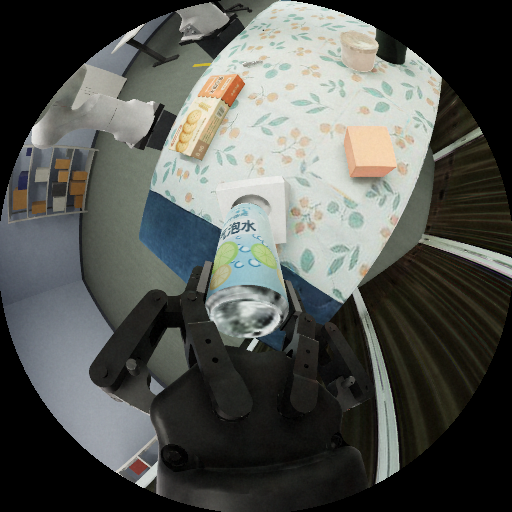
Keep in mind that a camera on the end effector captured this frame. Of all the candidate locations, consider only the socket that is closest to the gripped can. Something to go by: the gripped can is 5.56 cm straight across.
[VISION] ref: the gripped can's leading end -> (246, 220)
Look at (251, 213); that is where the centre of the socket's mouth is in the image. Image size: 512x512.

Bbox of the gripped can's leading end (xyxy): [227, 202, 266, 237]
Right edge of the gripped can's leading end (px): (266, 221)
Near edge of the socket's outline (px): (251, 194)
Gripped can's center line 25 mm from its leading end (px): (246, 229)
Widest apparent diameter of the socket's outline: 42 px
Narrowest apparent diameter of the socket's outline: 36 px
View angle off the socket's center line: 30°
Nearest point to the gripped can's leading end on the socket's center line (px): (251, 226)
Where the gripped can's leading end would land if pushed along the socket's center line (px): (247, 208)

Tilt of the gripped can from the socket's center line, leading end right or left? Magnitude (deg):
1° left

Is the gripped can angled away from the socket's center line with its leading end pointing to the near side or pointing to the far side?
Far side

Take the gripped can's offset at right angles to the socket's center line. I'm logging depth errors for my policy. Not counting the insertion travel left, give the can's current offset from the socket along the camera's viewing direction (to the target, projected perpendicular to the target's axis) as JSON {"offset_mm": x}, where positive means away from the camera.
{"offset_mm": -8.0}

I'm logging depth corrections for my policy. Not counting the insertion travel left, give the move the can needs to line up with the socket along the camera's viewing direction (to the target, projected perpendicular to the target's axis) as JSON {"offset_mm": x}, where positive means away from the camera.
{"offset_mm": 8.0}

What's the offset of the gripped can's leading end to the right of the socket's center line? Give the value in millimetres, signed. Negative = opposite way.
-5.6

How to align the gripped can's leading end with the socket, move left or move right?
Right
